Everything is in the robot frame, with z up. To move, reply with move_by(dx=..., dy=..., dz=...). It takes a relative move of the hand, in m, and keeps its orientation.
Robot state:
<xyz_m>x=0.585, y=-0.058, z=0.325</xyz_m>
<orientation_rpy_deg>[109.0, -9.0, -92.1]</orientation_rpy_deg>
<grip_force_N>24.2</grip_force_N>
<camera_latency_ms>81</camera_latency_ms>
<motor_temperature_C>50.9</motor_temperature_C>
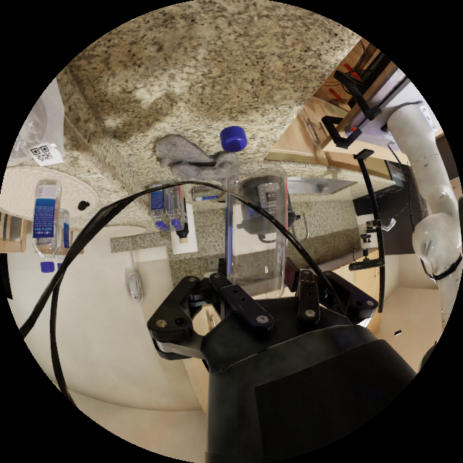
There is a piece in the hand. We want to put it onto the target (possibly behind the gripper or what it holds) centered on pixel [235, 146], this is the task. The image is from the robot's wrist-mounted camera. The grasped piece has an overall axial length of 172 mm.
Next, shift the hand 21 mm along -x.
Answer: move_by(dx=-0.021, dy=0.000, dz=0.000)
